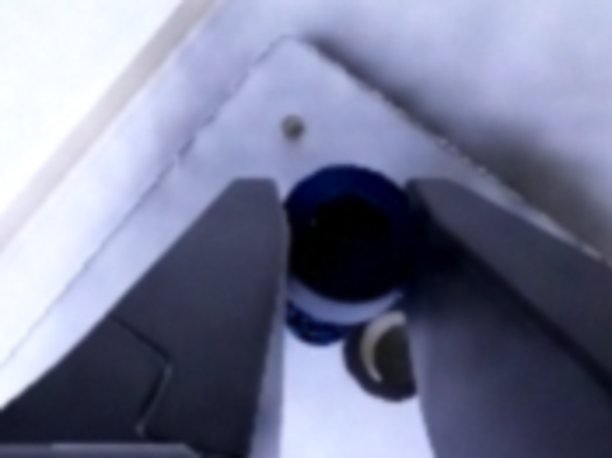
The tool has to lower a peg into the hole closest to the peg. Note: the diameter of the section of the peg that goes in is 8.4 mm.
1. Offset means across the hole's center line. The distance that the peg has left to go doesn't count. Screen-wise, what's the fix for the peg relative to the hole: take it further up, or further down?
Take it further down on the screen.
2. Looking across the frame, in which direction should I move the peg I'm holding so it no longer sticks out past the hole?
To the right.
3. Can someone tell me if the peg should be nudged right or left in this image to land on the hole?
It should be nudged right.
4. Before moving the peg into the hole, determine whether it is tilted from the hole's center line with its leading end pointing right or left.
left
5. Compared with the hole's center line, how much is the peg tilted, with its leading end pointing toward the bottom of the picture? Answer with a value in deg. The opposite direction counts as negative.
+3
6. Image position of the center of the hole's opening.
(395, 347)
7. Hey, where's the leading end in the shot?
(317, 309)
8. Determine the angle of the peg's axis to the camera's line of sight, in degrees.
14
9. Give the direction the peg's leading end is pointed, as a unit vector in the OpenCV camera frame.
[-0.01, 0.40, 0.91]
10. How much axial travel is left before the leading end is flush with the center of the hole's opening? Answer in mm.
Unclear from nearly end-on: roughly 12 to 27 mm. A look from the side would settle it.
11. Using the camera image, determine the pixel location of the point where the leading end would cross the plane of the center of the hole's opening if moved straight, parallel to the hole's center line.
(349, 334)
